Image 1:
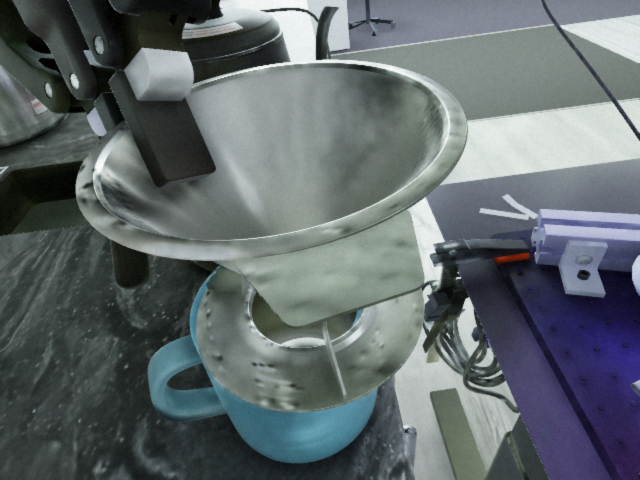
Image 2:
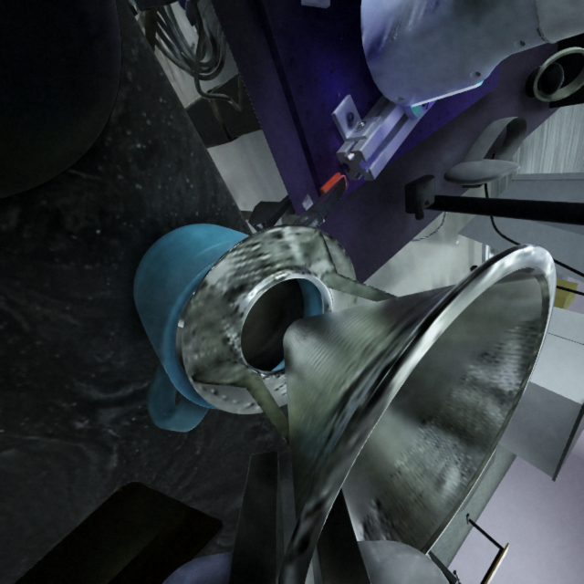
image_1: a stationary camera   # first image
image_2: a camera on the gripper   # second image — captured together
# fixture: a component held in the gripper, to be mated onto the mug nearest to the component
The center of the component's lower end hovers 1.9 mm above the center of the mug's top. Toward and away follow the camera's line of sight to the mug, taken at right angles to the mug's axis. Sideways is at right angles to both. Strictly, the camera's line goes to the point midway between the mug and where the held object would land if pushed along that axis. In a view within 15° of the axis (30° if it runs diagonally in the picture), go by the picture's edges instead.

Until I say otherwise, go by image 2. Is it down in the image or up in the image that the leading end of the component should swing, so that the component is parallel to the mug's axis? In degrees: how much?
Down, 1°

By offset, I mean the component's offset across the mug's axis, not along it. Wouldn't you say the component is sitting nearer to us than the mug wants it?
No

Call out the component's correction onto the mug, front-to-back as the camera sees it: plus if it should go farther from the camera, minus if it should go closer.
-9.2 mm

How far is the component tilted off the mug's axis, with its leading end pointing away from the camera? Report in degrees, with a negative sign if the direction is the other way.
-1
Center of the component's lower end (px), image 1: (308, 301)
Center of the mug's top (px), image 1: (279, 296)
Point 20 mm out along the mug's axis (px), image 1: (270, 265)
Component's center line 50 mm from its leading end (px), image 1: (288, 210)
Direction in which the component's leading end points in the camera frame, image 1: [0.12, 0.74, 0.67]
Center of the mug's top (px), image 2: (257, 333)
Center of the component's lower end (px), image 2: (285, 325)
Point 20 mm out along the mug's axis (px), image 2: (279, 353)
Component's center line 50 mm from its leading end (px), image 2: (362, 383)
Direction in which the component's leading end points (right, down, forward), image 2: [-0.57, -0.32, 0.76]
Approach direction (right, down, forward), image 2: [-0.56, -0.30, 0.77]
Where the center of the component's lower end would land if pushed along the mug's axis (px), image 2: (283, 324)
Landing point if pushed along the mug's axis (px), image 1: (308, 303)
